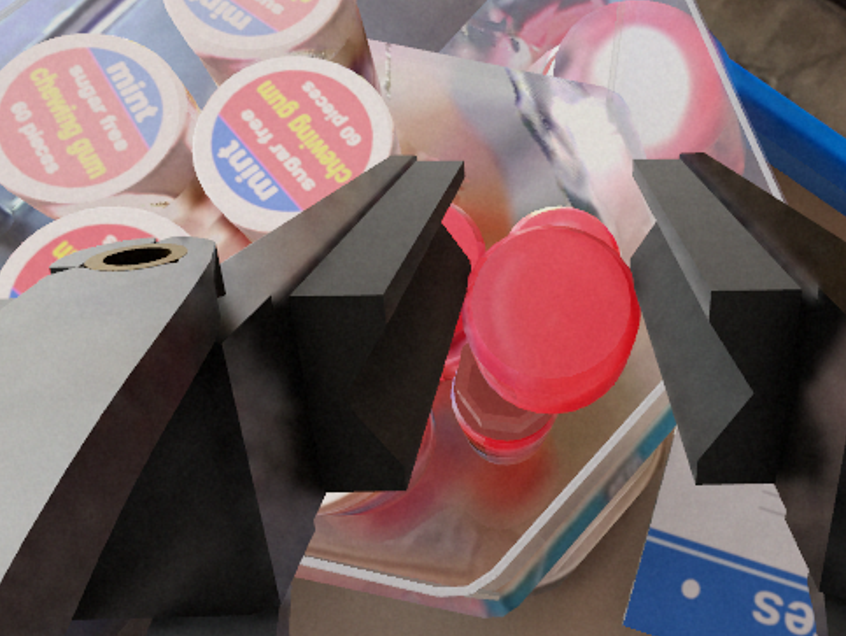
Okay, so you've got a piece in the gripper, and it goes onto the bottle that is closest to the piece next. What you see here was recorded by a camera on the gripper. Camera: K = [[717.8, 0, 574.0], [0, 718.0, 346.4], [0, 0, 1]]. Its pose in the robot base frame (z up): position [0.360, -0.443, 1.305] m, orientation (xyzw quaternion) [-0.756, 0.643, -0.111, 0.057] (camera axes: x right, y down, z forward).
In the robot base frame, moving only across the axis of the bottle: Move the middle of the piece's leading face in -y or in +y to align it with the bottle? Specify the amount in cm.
0.77 cm +y

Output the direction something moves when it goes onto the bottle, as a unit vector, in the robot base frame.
[0.00, 0.00, -1.00]

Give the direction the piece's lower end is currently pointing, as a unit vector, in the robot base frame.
[-0.03, -0.07, -1.00]

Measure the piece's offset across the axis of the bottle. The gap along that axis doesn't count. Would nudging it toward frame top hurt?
Yes

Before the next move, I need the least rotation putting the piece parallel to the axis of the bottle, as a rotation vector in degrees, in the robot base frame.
[4, -2, 0]

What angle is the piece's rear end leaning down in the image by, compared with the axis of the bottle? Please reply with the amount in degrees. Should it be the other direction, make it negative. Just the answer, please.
-2

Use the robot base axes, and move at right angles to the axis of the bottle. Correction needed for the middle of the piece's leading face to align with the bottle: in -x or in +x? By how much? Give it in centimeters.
0.19 cm -x

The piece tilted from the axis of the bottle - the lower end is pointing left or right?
right

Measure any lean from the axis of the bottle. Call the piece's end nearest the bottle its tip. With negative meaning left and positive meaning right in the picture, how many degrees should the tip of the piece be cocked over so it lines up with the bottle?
-4°

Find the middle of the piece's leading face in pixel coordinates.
(551, 336)

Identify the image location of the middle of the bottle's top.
(507, 373)

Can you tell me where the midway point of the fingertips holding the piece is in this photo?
(549, 219)

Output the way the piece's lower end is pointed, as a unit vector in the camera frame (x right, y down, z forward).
[-0.03, 0.27, 0.96]

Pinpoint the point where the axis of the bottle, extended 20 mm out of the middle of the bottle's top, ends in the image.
(508, 353)

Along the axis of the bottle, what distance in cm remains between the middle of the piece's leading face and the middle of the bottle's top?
Unclear when looking along the axis: about 2.10 to 3.80 cm. A look from the side would settle it.

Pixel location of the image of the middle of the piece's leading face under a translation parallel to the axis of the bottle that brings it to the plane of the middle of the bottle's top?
(542, 370)

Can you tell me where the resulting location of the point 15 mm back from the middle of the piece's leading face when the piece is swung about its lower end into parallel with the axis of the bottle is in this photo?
(557, 313)
